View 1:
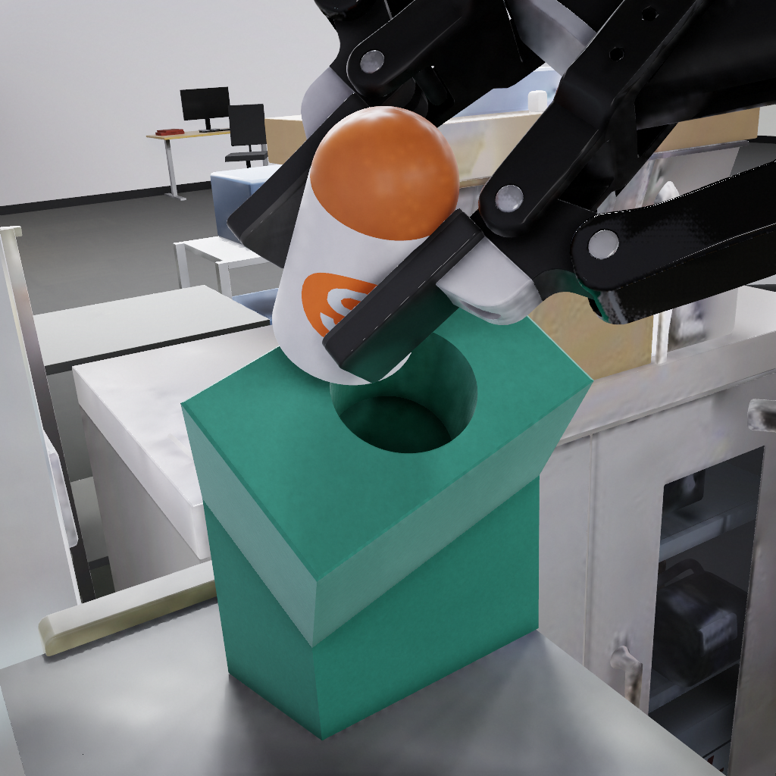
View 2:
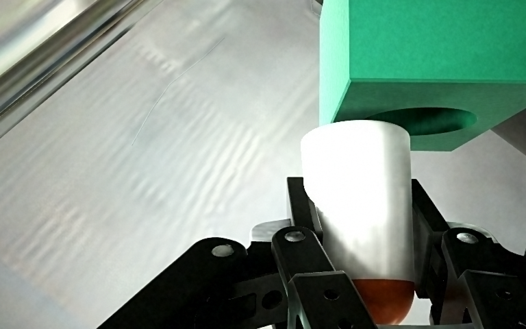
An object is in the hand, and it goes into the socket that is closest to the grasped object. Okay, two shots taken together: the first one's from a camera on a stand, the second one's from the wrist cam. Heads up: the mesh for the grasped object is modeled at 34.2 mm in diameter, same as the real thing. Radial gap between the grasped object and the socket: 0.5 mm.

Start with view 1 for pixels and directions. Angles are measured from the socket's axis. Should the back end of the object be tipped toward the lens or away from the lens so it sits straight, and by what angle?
Toward the lens, 5°

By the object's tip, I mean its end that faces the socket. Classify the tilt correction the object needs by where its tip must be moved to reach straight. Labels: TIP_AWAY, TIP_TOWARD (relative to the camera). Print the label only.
TIP_AWAY

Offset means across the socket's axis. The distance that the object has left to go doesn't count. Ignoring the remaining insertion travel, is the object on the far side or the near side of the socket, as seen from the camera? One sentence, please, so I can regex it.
It is on the far side.

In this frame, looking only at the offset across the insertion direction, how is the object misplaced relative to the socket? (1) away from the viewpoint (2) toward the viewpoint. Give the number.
1

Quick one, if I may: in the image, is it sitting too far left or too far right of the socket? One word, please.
left

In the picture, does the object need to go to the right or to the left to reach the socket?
It needs to go to the right.

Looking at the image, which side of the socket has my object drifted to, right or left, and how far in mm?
Left, 16.2 mm

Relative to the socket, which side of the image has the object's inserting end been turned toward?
Left

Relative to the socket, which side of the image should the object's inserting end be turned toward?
Right
